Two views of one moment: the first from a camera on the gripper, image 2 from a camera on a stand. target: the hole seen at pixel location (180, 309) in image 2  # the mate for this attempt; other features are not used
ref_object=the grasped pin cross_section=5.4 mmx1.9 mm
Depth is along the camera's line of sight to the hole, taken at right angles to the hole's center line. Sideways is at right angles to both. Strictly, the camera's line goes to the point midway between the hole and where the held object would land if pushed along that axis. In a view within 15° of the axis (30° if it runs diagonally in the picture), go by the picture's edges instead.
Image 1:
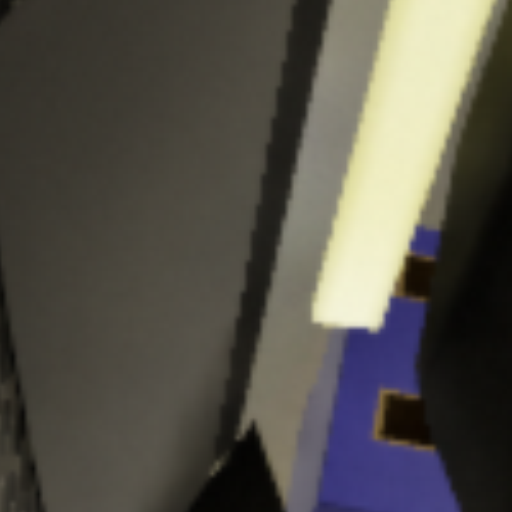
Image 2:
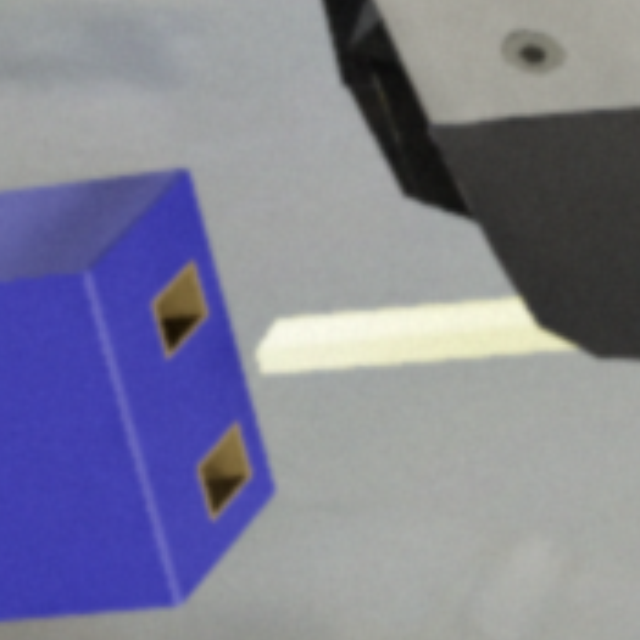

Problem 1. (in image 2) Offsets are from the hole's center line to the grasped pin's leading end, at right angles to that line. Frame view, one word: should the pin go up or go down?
up
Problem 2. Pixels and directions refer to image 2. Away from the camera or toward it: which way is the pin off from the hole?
away
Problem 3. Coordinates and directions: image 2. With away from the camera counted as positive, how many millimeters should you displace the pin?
-10.3 mm
